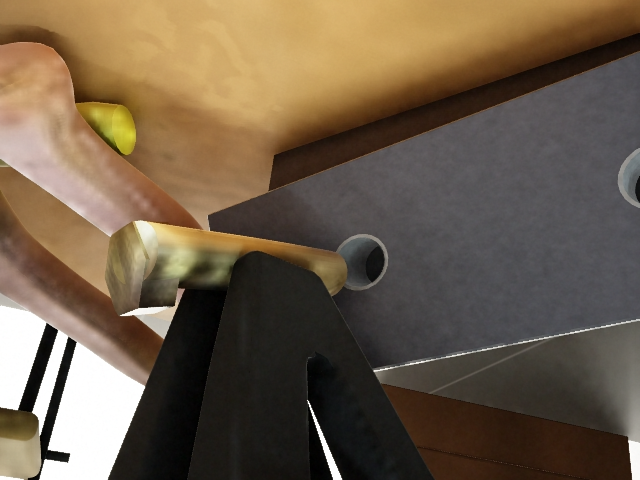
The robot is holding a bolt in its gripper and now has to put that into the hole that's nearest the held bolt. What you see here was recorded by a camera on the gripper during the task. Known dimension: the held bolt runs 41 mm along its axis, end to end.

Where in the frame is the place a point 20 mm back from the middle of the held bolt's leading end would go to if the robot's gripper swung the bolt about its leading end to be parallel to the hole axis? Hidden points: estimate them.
(254, 269)
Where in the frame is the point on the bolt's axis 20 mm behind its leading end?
(246, 265)
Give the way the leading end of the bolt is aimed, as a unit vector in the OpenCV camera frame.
[0.60, 0.10, 0.79]
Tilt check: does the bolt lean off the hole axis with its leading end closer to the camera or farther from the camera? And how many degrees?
4 degrees closer
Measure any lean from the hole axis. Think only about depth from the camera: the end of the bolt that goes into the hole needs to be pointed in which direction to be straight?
Away from the camera
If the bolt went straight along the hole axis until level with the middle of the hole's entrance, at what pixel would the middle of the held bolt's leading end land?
(357, 276)
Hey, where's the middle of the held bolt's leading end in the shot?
(329, 274)
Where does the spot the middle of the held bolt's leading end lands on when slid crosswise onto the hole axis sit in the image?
(332, 259)
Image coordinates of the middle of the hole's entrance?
(359, 262)
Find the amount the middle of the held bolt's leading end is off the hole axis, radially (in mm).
2.6
